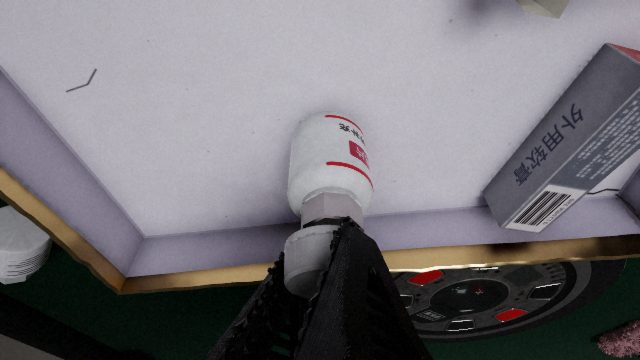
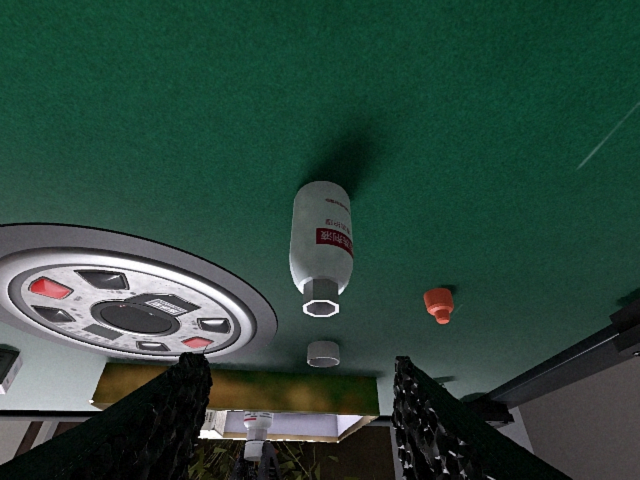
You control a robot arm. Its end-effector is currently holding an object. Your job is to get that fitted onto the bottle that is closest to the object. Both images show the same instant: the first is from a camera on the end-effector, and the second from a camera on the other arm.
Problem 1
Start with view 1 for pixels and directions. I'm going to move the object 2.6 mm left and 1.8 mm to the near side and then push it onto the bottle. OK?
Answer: No. That move goes the wrong way. Tilt the object's back end 6 deg to the near side, pivoting on its leading end. Shift the object 2.6 mm right and 1.8 mm to the near side. Then guide it straight on.

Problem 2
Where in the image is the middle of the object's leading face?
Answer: (325, 245)

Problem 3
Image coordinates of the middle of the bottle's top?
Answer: (331, 235)

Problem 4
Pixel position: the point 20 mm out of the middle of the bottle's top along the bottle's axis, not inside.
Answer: (333, 285)

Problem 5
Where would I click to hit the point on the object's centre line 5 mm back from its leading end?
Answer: (325, 258)

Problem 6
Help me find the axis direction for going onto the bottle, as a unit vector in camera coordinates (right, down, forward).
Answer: [-0.01, -0.70, 0.71]

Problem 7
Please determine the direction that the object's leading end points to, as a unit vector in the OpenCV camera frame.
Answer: [-0.02, -0.77, 0.64]

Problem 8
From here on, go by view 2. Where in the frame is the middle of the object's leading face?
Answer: (258, 443)

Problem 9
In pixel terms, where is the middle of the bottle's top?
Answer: (256, 440)

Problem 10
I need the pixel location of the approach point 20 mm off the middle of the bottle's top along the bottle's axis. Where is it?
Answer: (253, 460)

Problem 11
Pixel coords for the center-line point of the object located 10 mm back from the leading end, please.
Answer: (257, 453)

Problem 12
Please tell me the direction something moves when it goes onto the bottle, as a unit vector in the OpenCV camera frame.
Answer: [0.01, -0.78, 0.63]

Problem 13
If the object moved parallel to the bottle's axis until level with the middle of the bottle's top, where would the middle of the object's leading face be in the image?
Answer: (258, 440)

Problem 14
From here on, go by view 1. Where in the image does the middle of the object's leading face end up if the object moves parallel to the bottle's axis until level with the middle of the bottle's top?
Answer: (325, 238)
